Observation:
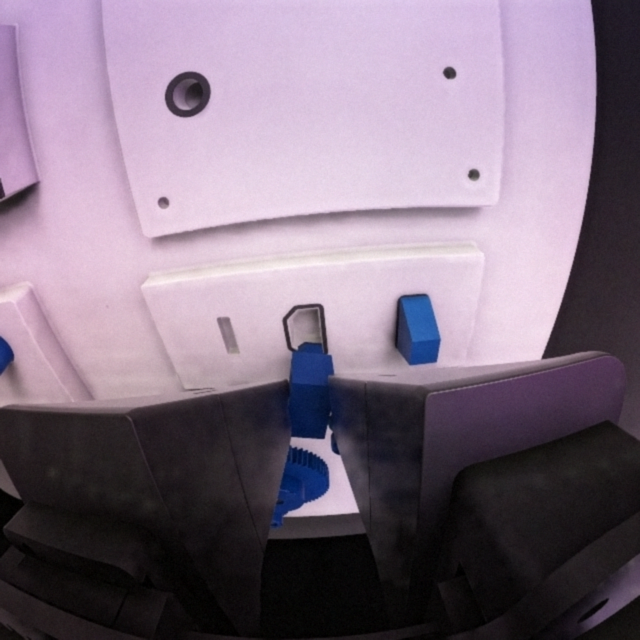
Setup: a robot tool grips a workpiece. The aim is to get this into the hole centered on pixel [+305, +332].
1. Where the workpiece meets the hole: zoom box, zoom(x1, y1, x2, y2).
zoom(170, 270, 390, 490)
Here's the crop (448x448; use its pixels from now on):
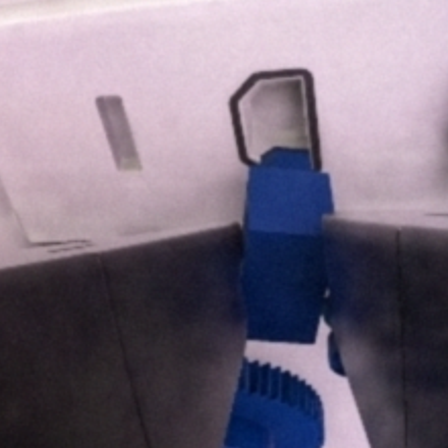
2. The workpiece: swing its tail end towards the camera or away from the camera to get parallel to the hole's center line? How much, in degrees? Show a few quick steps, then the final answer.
If it were straight, the workpiece would be seen about 42° from end-on
It's seen about 34° from end-on
Its tail end leans 42 - 34 = 8° towards the camera, so its leading end points away from the camera
=> Away, 8°
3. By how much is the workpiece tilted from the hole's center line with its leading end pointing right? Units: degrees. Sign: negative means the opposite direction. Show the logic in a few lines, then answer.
Leading end at (279,188)
20 mm back along its center line: (282,264)
If it were straight, that would be at (280,277)
The difference has a component of 2.0 px right
At about 6.74 px/mm, that's 2.0 / 6.74 = 0.3 mm
Its tail end leans asin(0.3 / 20) = 1° that way, so its leading end points left
=> -1
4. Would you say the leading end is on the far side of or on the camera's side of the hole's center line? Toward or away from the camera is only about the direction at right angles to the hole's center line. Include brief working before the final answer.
Leading end at (279,188), hole at (275,127)
Gap along the axis ≈ 4.3 mm
Pushed straight in, it lands at (279,172)
Its miss has a component of 44.7 px away from the camera
Scale that way ≈ 4.52 px/mm
Offset = 44.7 / 4.52 = 9.9 mm
=> Far side
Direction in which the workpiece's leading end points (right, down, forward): [-0.05, -0.45, 0.89]
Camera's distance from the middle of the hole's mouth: 11.3 cm
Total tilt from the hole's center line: 8°
